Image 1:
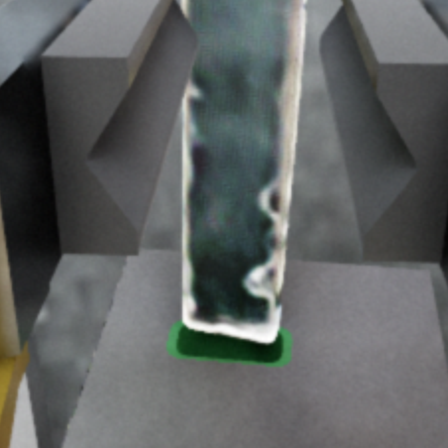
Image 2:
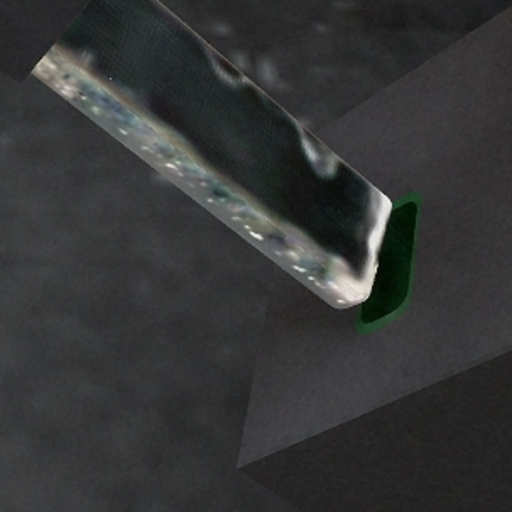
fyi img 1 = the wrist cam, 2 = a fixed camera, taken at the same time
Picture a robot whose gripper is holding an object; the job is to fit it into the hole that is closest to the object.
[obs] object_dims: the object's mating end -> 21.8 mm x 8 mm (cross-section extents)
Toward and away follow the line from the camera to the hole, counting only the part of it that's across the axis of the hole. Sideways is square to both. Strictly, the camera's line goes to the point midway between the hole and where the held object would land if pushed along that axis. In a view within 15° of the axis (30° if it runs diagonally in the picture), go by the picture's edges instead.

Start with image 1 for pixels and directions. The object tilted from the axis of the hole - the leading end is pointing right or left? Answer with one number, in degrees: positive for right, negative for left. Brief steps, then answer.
Leading end at (231, 328)
50 mm back along its center line: (237, 135)
If it were straight, that would be at (234, 137)
The difference has a component of 3.7 px right
At about 5.21 px/mm, that's 3.7 / 5.21 = 0.7 mm
Its rear end leans asin(0.7 / 50) = 1° that way, so its leading end points left
Final answer: -1

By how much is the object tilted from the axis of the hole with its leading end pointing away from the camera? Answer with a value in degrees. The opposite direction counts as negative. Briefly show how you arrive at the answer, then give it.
Leading end at (231, 328)
50 mm back along its center line: (237, 135)
If it were straight, that would be at (234, 137)
The difference has a component of 1.7 px away from the camera
At about 2.66 px/mm, that's 1.7 / 2.66 = 0.6 mm
Its rear end leans asin(0.6 / 50) = 1° that way, so its leading end points toward the camera
Final answer: -1

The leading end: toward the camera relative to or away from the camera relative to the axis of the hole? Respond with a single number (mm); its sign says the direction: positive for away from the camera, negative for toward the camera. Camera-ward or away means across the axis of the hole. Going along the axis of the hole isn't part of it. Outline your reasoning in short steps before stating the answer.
Image 1: leading end at (231, 328), hole at (230, 342)
Image 2: leading end at (370, 259), hole at (389, 261)
Let g be the gap along the axis, d the offset away from image 1's camera, and s the offset to the right in image 1
s ≈ 0.2 mm
In image 1 it looks 3.0 mm out along the axis: 0.69 g + 0.72 d = 3.0
In image 2 it looks 1.6 mm across the axis (down is positive): 0.84 d - 0.55 s = 1.6
Solving: g = 2.2 mm, d = 2.0 mm
Final answer: 2.0

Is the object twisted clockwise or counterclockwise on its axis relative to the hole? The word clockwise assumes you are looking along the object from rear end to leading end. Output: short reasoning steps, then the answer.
Across its leading end, its midline runs from (186, 319) to (276, 337)
Matched to the hole, that would run from (185, 324) to (277, 332)
So it's rolled about 8° clockwise
Final answer: Clockwise
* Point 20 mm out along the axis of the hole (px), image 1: (231, 273)
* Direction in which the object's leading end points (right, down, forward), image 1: [-0.03, 0.87, 0.49]
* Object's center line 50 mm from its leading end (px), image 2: (141, 73)
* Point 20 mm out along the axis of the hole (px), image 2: (305, 192)
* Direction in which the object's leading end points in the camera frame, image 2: [0.74, 0.48, 0.46]
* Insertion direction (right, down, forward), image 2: [0.73, 0.48, 0.48]
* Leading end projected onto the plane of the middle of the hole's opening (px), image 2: (379, 266)
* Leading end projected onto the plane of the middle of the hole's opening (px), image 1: (231, 335)
